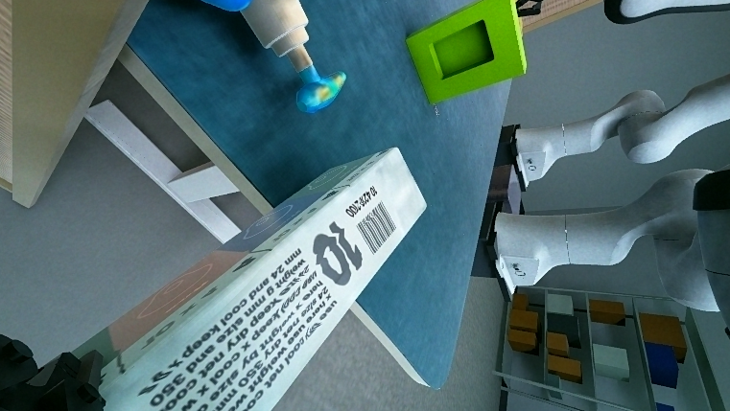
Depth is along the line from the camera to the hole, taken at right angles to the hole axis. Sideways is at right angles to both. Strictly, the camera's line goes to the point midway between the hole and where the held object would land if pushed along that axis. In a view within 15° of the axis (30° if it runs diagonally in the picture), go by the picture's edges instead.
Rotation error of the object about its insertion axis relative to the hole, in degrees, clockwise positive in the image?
-5.8
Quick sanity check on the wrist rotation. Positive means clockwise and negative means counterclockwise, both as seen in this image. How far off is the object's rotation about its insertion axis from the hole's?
-5.8°
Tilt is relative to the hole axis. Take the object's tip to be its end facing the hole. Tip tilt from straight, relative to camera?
2.7° away from the camera.
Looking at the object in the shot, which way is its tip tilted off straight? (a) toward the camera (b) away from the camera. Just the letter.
b
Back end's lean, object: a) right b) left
b
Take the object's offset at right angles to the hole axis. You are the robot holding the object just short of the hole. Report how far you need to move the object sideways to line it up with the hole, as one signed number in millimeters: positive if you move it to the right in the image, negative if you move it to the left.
+3 mm
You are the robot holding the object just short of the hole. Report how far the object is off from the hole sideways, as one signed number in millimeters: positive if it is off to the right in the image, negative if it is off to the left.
-3 mm
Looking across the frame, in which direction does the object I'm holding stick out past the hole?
To the left.
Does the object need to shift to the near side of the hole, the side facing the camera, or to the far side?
near
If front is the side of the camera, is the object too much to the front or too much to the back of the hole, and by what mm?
Too much to the back, 8 mm.
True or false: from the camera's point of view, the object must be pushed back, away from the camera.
False
